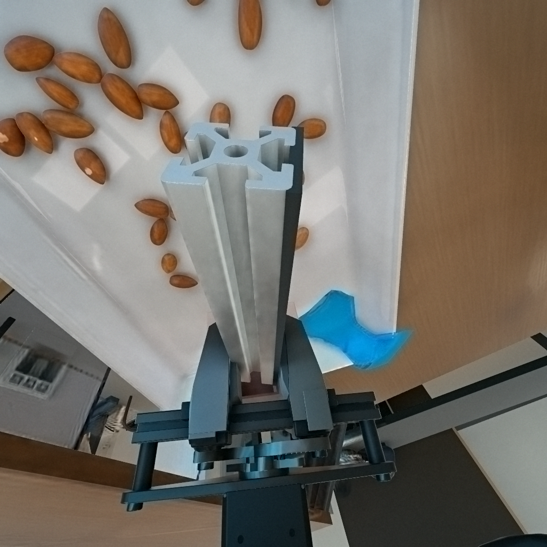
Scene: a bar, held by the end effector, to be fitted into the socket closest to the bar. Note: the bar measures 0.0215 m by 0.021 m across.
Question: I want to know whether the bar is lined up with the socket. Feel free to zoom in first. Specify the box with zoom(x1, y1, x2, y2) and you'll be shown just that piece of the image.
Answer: zoom(160, 290, 310, 440)
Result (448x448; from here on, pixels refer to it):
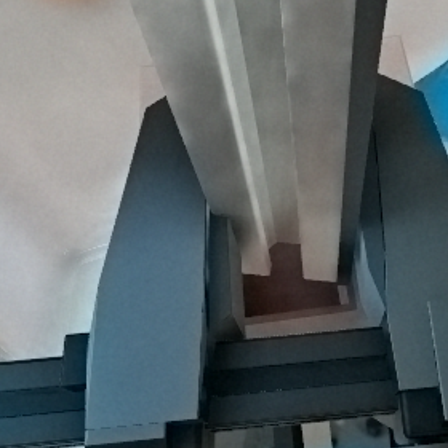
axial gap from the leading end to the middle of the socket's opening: 15 mm
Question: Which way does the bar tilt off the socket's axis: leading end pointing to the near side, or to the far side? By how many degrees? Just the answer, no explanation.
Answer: far side, 4°
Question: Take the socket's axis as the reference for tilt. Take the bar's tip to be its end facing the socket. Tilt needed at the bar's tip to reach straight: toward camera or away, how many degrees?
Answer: Toward, 4°
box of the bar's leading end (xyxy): [231, 162, 357, 286]
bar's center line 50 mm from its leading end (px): (287, 111)
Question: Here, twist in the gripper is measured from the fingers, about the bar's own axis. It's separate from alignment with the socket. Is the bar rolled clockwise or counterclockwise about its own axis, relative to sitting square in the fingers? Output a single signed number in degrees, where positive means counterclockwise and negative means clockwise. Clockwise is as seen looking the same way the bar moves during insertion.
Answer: -10
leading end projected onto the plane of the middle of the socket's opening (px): (298, 249)
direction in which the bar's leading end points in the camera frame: [-0.02, 0.59, 0.81]
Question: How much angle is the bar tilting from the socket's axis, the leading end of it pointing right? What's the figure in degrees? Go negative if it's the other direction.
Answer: 1
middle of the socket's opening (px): (278, 250)
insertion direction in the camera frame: [-0.03, 0.65, 0.76]
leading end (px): (297, 221)
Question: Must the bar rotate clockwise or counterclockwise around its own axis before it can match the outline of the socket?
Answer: counterclockwise
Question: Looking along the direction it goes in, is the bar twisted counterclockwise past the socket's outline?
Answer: No.
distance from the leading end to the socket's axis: 4 mm
